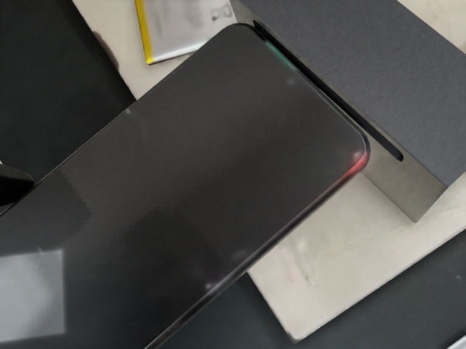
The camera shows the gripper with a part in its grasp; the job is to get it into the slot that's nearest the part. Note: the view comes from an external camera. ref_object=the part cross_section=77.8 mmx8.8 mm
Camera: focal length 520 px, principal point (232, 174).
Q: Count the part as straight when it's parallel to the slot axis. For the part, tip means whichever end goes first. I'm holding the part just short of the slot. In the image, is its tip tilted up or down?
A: Down

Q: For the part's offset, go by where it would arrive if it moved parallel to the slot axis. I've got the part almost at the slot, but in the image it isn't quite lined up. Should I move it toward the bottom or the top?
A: bottom

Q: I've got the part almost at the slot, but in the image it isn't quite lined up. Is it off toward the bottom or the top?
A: top
